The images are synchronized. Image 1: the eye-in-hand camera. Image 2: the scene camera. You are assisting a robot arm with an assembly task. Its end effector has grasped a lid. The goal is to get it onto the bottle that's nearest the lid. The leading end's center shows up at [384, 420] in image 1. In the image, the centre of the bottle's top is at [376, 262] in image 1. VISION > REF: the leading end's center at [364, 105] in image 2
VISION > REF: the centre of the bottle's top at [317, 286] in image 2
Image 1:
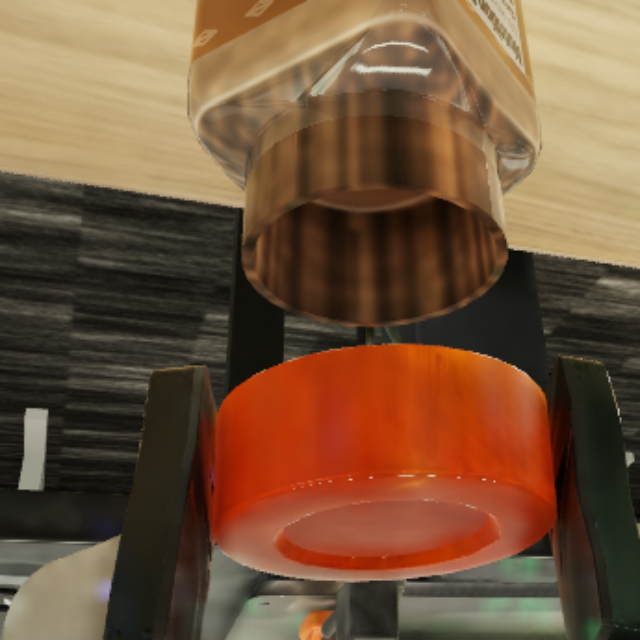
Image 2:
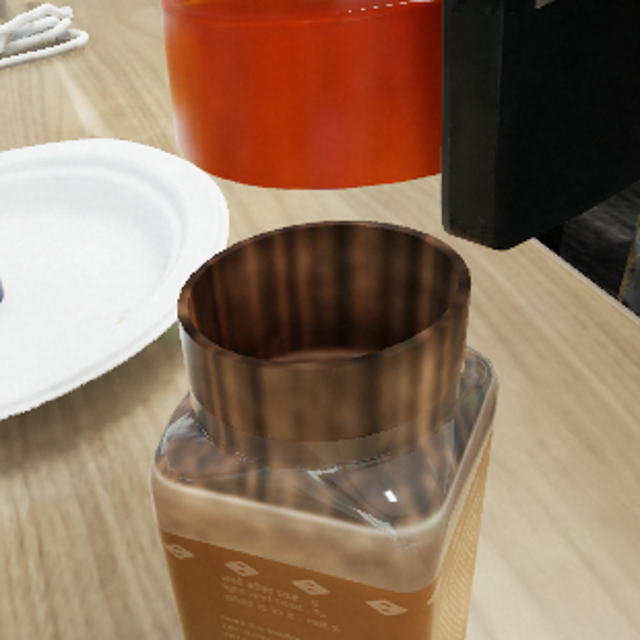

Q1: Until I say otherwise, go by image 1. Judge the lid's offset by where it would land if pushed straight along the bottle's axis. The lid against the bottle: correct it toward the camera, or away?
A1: toward the camera
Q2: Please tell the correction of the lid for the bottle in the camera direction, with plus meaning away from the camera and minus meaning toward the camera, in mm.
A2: -7.8 mm
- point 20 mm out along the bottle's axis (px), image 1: [381, 392]
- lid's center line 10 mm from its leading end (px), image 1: [386, 491]
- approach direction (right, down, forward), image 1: [-0.08, -0.85, 0.53]
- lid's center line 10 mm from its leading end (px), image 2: [364, 11]
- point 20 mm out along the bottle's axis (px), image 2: [311, 133]
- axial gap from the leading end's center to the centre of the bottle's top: 20.5 mm
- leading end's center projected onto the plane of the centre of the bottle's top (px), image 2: [363, 263]
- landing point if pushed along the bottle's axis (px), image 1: [380, 291]
